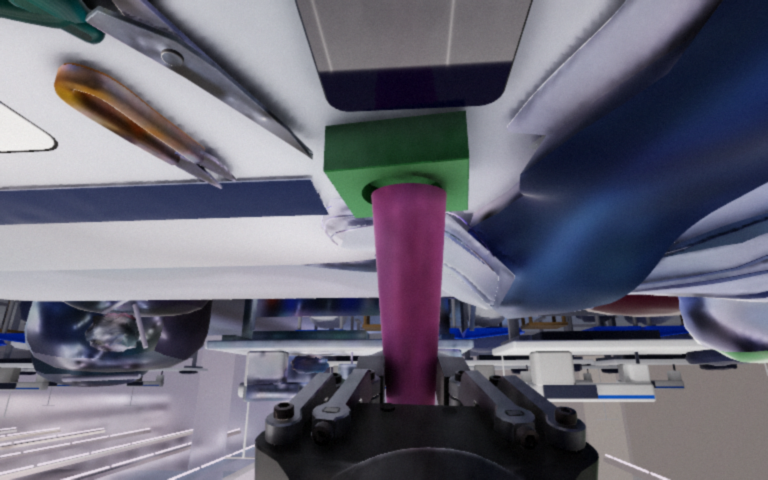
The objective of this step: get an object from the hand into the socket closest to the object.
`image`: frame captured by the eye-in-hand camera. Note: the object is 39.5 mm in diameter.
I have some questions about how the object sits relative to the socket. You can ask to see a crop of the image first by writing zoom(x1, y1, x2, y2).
zoom(240, 150, 570, 480)
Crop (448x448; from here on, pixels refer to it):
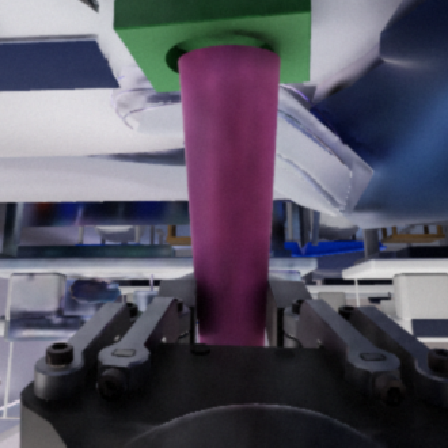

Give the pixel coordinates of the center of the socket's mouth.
(220, 59)

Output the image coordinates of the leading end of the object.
(229, 62)

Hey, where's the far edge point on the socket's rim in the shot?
(221, 81)

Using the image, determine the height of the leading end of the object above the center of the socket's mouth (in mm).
3 mm

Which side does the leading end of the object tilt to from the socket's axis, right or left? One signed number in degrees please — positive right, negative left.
1

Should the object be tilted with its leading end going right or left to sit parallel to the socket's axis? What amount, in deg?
Left, 1 degree

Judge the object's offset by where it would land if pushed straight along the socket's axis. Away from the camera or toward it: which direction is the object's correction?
Away from the camera.

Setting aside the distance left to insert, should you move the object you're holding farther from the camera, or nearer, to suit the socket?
Farther

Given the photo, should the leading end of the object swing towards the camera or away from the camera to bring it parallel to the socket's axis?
Away

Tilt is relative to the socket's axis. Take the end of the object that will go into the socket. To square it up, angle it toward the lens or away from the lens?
Away from the lens
